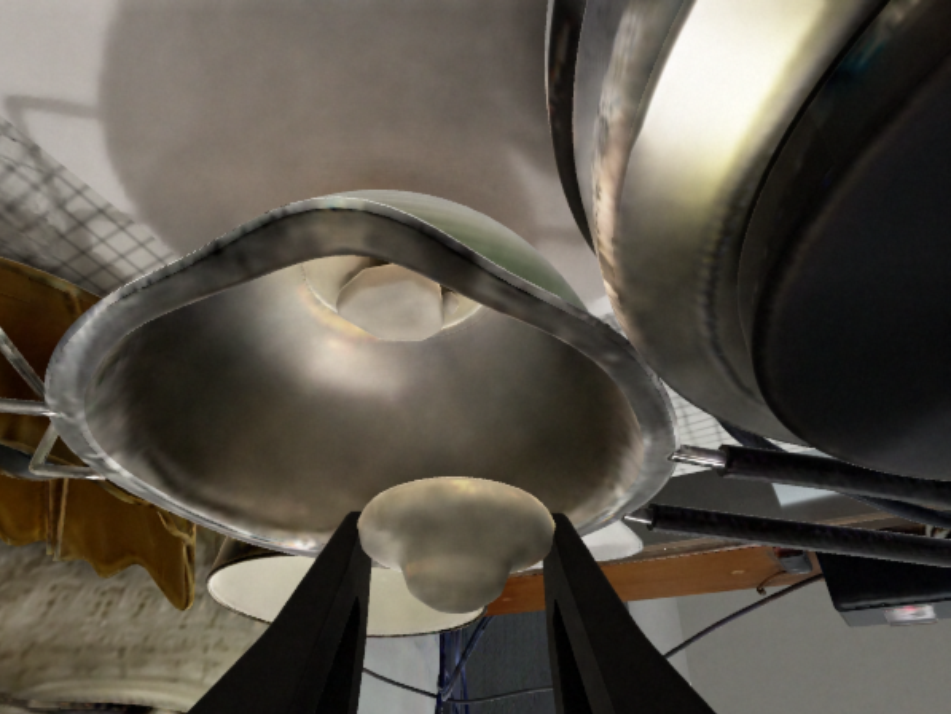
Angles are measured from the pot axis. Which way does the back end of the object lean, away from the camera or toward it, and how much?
Toward the camera, 1.6 degrees.

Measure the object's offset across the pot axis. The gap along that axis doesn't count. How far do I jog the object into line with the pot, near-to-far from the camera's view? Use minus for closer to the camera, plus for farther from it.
+13.4 mm

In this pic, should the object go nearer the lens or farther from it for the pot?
Farther

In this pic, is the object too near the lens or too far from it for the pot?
Too near

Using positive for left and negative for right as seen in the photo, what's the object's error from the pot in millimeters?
-17.0 mm

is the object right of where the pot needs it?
yes

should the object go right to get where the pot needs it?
no
